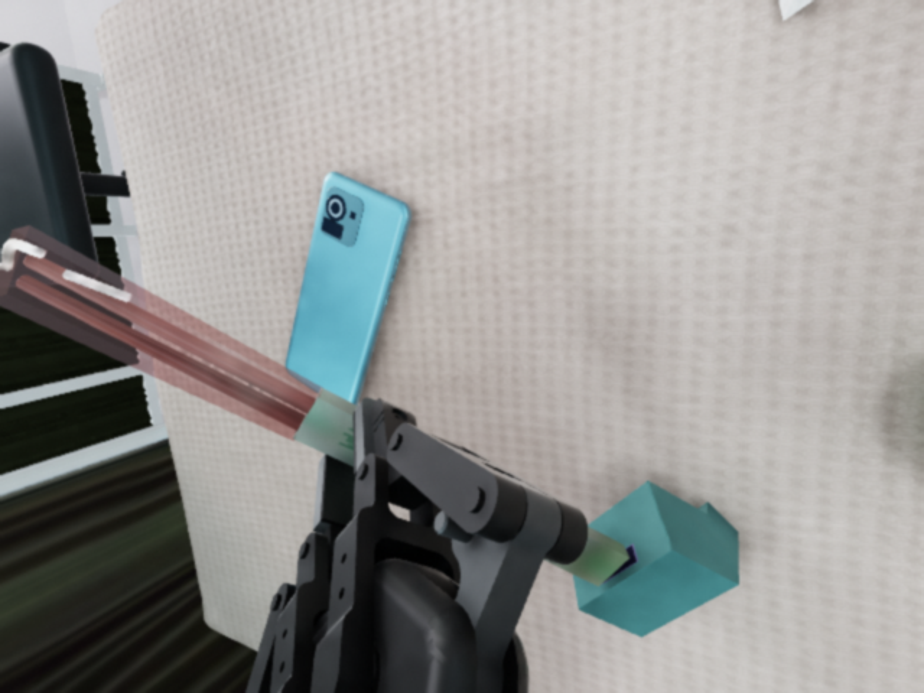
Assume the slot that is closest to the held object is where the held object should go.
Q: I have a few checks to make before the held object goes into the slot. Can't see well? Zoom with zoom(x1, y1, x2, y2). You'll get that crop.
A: zoom(520, 500, 670, 650)
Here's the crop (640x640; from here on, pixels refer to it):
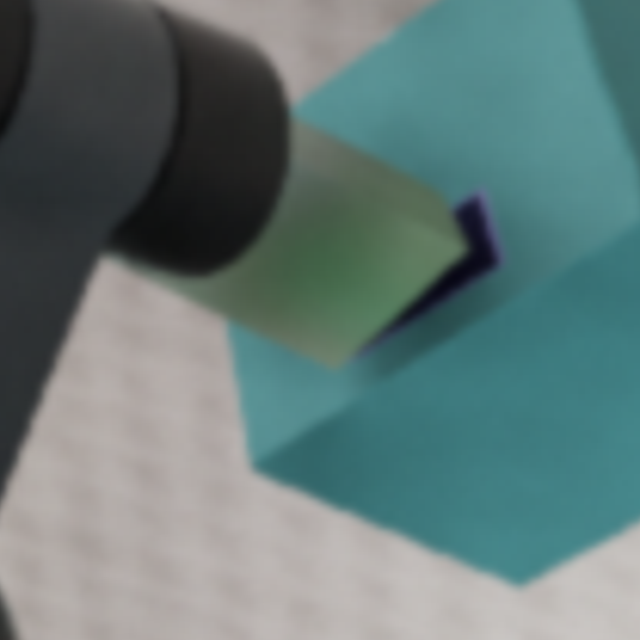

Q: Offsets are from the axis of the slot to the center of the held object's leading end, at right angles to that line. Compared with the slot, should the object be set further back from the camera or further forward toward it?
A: Further back

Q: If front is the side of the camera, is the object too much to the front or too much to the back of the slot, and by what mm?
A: Too much to the front, 1.6 mm.

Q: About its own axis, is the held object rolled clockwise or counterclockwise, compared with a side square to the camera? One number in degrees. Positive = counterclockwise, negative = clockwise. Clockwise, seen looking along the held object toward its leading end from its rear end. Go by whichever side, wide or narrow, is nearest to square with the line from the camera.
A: -34

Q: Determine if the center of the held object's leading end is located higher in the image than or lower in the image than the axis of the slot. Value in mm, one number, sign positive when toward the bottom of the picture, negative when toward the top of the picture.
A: 1.8

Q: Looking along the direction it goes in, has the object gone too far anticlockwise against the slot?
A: Yes

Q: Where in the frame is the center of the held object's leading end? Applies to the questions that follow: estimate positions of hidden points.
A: (390, 282)

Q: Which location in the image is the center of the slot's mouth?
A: (415, 276)

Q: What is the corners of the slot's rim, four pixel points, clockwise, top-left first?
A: (338, 287), (478, 193), (498, 264), (353, 356)

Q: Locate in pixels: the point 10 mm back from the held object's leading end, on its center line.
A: (322, 248)

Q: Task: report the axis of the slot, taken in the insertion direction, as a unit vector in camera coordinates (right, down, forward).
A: [0.82, 0.49, 0.29]

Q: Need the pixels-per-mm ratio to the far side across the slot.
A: 6.6

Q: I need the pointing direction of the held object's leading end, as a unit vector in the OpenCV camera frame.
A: [0.82, 0.49, 0.29]

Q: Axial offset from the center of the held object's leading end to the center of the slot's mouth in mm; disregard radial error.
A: 4.5 mm

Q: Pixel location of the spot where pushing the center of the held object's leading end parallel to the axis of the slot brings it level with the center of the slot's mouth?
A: (419, 297)
